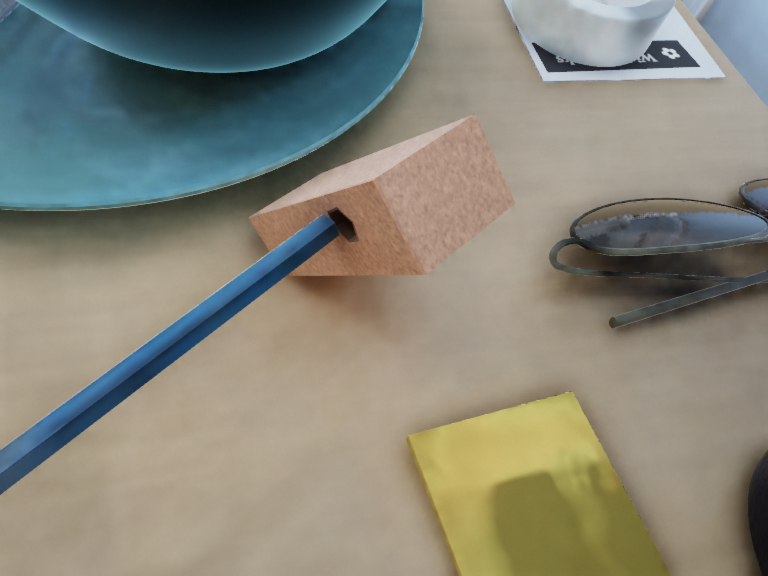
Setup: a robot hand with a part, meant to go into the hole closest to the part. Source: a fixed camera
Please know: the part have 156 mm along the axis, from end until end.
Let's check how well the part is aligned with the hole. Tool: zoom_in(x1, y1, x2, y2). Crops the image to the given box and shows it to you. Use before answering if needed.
zoom_in(260, 170, 390, 300)
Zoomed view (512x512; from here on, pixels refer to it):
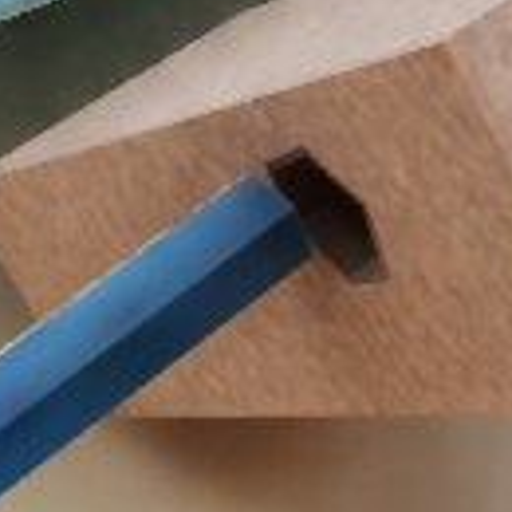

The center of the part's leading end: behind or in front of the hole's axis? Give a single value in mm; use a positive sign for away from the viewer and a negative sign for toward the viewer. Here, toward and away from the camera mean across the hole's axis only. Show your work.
Leading end at (275, 212), hole at (328, 216)
Gap along the axis ≈ 0.4 mm
Pushed straight in, it lands at (280, 209)
Its miss has a component of 35.8 px away from the viewer
Scale that way ≈ 7.01 px/mm
Offset = 35.8 / 7.01 = 5.1 mm
Answer: 5.1

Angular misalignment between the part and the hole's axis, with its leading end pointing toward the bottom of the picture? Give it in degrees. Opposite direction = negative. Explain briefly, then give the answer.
Leading end at (275, 212)
10 mm back along its center line: (153, 304)
If it were straight, that would be at (148, 296)
The difference has a component of 8.6 px toward the bottom of the picture
At about 16.89 px/mm, that's 8.6 / 16.89 = 0.5 mm
Its back end leans asin(0.5 / 10) = 3° that way, so its leading end points toward the top of the picture
Answer: -3

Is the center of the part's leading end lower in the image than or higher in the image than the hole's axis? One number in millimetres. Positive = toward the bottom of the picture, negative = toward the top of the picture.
-2.0

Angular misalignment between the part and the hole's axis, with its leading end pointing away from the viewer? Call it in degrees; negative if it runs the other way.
-1
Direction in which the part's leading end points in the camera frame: [0.69, -0.60, 0.41]
